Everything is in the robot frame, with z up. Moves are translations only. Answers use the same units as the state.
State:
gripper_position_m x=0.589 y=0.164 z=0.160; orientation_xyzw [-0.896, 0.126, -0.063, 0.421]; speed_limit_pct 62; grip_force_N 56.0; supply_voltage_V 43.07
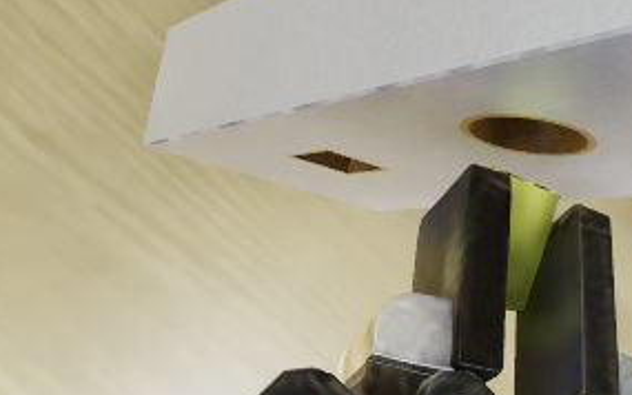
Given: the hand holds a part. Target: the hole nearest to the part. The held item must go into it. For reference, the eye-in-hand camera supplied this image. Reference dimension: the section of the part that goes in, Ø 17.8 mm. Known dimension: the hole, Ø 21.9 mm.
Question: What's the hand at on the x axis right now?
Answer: 0.589 m
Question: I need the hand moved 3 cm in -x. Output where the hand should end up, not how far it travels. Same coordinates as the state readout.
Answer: x=0.559 y=0.164 z=0.160
